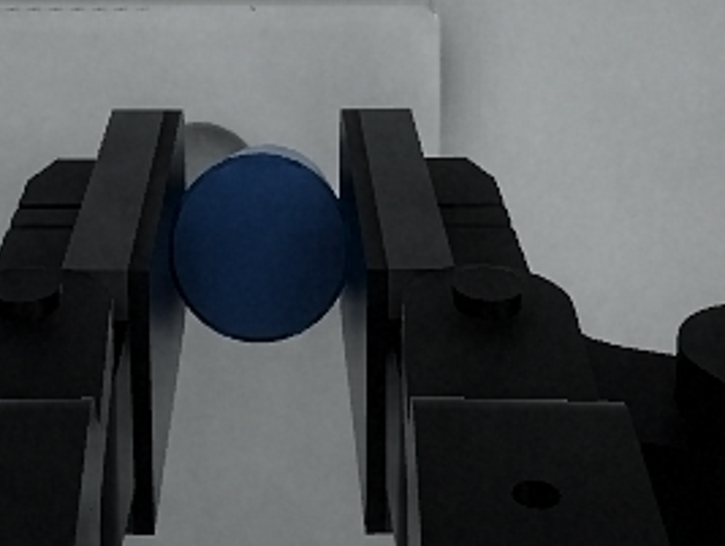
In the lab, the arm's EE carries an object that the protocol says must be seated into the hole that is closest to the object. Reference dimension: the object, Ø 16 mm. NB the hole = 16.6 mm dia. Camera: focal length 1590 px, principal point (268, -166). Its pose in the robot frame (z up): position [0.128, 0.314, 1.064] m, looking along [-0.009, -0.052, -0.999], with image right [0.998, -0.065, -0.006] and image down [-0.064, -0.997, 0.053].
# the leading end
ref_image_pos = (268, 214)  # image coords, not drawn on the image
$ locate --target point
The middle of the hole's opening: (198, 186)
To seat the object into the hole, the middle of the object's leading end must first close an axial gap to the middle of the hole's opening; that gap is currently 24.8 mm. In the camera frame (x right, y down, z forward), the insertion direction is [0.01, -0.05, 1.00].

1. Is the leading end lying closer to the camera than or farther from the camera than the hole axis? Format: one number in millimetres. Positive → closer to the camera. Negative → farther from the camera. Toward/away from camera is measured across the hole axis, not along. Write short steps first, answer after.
Leading end at (268, 214), hole at (198, 186)
Gap along the axis ≈ 24.8 mm
Pushed straight in, it lands at (269, 159)
Its miss has a component of 33.5 px closer to the camera
Scale that way ≈ 7.45 px/mm
Offset = 33.5 / 7.45 = 4.5 mm
=> +4.5
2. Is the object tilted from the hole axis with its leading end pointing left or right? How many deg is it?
right, 2°
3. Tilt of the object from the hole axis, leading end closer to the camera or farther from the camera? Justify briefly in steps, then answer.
Leading end at (268, 214)
30 mm back along its center line: (263, 232)
If it were straight, that would be at (265, 303)
The difference has a component of 68.1 px closer to the camera
At about 10.02 px/mm, that's 68.1 / 10.02 = 6.8 mm
Its rear end leans asin(6.8 / 30) = 13° that way, so its leading end points farther from the camera
=> farther
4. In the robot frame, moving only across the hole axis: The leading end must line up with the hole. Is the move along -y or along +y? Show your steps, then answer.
Move right ≈ -9.0 mm, along [0.99, -0.17, 0.00]
Move farther from the camera ≈ 4.5 mm, along [-0.17, -0.99, 0.00]
y: -9.0 × -0.17 + 4.5 × -0.99 = -2.9 mm
=> -y
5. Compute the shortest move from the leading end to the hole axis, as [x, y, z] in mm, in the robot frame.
[-9.6, -2.9, 0.0]
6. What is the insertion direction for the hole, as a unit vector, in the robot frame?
[0.00, 0.00, -1.00]
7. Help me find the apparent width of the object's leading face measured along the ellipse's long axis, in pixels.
140 px
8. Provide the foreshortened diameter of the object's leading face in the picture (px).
135 px
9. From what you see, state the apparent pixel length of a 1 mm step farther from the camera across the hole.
7.4
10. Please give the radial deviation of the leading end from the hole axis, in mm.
10.0 mm
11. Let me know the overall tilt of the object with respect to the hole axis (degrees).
13°
